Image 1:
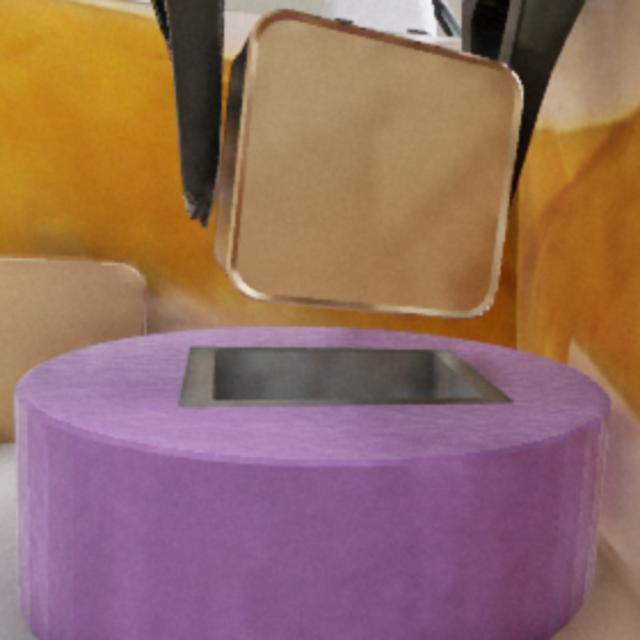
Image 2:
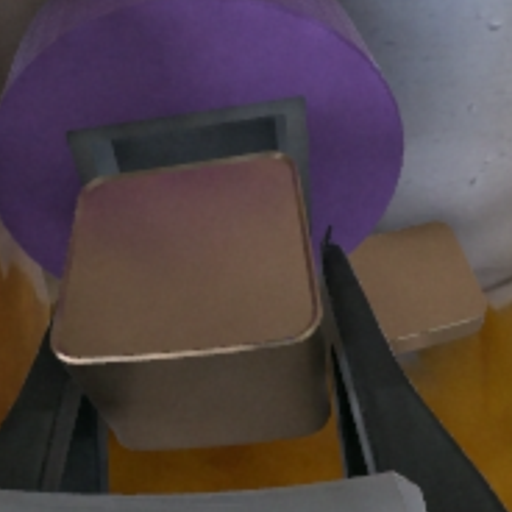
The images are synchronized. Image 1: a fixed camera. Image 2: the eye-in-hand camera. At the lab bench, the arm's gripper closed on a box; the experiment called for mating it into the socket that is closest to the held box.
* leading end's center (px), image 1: (345, 299)
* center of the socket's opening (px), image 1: (341, 372)
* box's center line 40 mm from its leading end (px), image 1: (370, 88)
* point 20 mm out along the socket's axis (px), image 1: (347, 273)
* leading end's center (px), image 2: (202, 224)
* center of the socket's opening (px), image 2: (198, 191)
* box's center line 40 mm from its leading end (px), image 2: (203, 378)
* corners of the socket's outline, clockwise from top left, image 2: (87, 142), (287, 112), (293, 231), (124, 255)
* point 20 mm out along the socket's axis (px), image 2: (204, 250)
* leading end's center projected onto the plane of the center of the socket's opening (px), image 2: (198, 180)
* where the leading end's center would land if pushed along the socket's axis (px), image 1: (341, 377)
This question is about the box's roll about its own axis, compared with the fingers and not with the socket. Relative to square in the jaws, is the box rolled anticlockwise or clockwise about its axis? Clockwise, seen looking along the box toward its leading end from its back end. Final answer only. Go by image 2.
anticlockwise
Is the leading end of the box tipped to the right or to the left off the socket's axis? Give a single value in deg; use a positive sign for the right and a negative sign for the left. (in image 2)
+4
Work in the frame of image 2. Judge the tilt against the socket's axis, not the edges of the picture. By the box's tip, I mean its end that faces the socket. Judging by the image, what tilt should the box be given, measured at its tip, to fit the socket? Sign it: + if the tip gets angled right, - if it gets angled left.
-4°
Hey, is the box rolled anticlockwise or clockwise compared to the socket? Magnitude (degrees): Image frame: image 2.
anticlockwise, 3°
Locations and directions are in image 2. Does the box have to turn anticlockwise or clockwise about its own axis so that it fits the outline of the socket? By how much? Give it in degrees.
clockwise, 3°
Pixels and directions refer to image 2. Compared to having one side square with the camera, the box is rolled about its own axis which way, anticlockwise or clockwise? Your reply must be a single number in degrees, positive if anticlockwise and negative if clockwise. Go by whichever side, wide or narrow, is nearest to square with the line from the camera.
+11
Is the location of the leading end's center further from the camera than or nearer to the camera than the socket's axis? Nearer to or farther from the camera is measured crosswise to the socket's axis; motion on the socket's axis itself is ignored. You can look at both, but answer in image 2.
nearer
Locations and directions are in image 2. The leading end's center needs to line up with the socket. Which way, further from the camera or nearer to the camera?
further
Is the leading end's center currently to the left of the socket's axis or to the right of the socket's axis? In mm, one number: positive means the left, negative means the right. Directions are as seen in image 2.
-0.3
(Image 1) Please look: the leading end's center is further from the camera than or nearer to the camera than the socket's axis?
nearer
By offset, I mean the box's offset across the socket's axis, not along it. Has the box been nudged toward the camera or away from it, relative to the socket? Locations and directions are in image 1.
Toward it
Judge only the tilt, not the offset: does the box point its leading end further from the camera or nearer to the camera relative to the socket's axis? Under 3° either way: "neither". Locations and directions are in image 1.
neither
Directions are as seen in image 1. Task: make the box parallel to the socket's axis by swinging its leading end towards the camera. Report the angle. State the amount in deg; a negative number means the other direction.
-1
